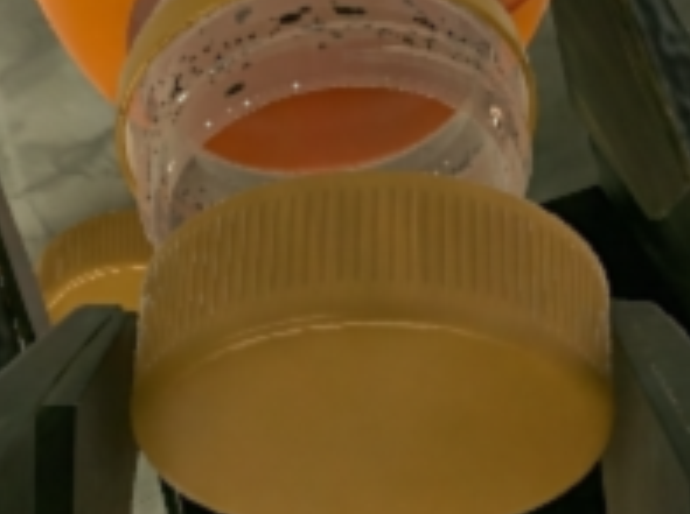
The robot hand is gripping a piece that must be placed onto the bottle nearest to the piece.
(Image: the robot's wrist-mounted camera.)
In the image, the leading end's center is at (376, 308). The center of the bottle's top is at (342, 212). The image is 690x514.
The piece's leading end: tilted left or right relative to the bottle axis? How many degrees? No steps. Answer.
right, 8 degrees
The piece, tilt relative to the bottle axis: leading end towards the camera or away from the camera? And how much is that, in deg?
towards, 6 degrees
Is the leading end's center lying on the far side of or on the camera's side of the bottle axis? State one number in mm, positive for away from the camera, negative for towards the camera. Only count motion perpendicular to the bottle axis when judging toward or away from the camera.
0.6
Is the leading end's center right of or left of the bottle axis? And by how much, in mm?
right, 1.8 mm
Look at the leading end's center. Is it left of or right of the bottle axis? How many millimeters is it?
right, 1.8 mm
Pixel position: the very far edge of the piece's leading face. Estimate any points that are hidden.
(395, 421)
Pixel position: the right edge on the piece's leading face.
(608, 299)
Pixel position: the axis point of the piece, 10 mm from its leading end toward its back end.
(374, 410)
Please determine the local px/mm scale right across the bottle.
11.0
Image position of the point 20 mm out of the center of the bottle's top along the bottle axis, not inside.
(367, 389)
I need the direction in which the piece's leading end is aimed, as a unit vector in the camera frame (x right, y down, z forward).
[-0.03, -0.75, 0.66]
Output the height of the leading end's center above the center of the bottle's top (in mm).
11.2 mm
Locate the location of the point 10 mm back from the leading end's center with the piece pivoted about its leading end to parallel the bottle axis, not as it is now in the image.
(391, 401)
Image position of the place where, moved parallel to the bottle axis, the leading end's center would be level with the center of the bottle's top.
(362, 214)
